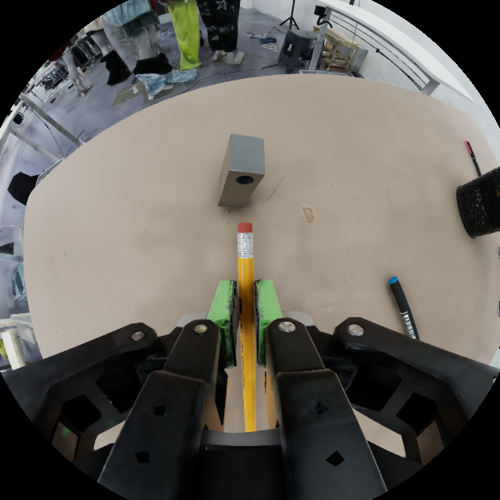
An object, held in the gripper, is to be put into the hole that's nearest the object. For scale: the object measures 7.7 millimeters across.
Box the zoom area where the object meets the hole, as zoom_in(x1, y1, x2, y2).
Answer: zoom_in(170, 150, 340, 320)
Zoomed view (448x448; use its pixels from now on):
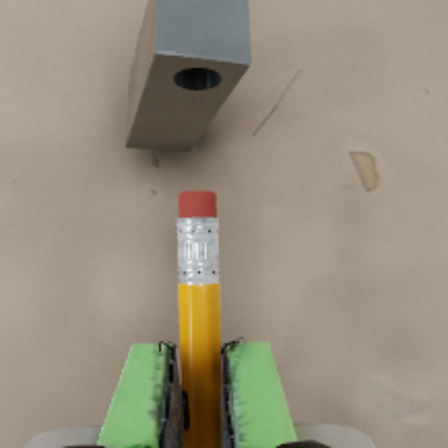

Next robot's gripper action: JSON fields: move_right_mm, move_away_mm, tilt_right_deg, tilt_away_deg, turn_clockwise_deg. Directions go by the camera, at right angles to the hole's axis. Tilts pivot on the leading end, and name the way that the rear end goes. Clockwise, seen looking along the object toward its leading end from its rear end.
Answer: {"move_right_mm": 0.0, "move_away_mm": 3.1, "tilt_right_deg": -1, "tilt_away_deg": -9, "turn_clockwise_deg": 0}
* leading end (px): (197, 192)
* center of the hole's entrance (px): (197, 79)
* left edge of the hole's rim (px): (172, 79)
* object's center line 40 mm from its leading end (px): (201, 405)
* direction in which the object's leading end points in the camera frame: [-0.02, -1.00, -0.03]
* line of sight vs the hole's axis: 61.7°
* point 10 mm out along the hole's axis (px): (197, 123)
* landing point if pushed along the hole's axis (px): (197, 72)
